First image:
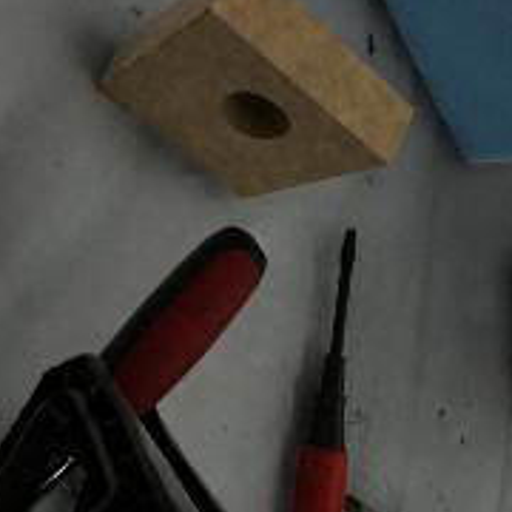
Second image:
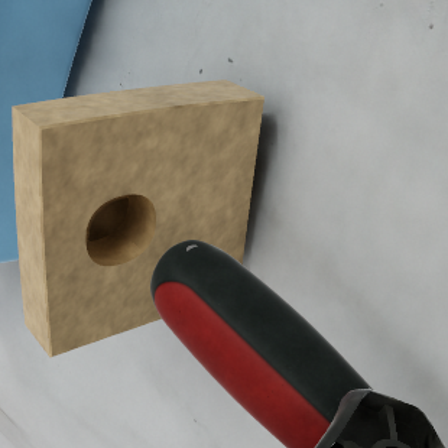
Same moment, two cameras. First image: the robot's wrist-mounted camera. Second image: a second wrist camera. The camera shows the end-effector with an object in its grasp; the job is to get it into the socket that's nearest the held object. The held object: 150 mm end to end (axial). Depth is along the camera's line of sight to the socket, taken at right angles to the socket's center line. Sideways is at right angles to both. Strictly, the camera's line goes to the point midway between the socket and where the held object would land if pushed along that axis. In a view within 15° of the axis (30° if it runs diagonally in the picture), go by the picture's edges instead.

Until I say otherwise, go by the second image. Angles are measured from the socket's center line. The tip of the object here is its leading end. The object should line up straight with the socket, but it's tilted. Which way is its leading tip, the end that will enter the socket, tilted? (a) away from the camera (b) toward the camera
b
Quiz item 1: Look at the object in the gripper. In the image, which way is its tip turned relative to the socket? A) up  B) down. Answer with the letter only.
A
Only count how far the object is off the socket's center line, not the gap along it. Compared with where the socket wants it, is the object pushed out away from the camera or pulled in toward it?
Pulled in
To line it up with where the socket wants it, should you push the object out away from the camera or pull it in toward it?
Push out
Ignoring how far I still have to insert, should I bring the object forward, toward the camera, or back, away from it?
I should bring it back.
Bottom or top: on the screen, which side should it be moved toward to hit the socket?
bottom
